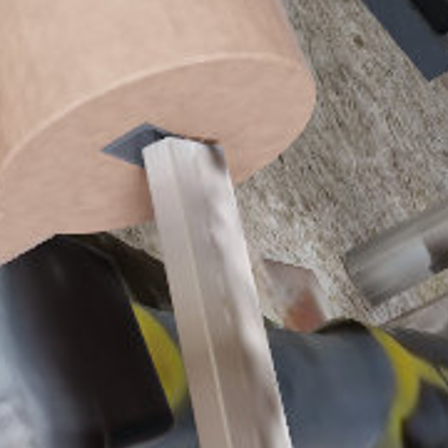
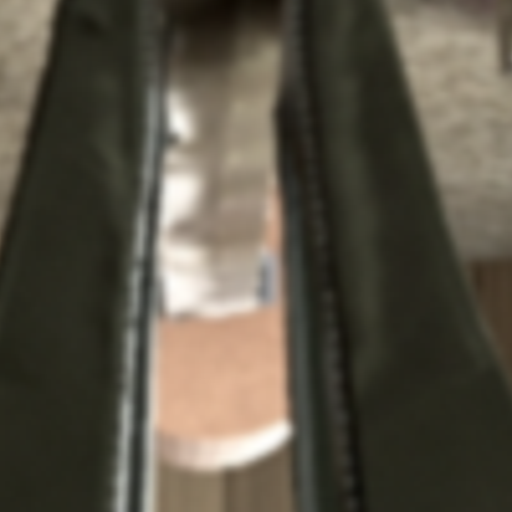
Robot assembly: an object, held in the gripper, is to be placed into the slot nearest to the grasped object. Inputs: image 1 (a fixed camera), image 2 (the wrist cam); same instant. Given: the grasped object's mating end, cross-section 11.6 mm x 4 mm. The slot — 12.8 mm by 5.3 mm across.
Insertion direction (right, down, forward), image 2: [-0.02, 0.24, 0.97]
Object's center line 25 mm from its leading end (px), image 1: (228, 361)
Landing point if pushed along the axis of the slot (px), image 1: (181, 139)
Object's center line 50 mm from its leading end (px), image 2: (212, 122)
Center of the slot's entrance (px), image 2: (211, 279)
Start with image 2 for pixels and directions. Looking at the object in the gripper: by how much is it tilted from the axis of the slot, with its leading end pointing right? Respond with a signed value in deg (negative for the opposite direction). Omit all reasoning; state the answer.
1
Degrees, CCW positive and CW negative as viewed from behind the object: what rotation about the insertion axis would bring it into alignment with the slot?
-7°
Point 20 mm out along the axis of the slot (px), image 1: (219, 311)
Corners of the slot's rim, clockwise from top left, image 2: (157, 257), (265, 257), (266, 301), (157, 301)
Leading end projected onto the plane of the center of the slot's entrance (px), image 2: (208, 302)
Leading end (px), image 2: (208, 302)
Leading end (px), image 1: (182, 143)
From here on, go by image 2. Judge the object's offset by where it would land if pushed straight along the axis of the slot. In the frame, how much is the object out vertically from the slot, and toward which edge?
2.8 mm, toward the bottom edge
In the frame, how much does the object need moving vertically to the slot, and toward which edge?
2.8 mm, toward the top edge
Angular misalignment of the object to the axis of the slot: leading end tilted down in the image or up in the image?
Down
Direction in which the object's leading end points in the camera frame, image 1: [-0.20, -0.92, 0.33]
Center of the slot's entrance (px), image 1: (158, 151)
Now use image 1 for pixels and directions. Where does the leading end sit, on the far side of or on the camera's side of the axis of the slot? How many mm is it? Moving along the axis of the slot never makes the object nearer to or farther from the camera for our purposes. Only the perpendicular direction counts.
Camera's side, 0.8 mm
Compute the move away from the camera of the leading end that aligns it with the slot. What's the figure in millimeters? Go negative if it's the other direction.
0.8
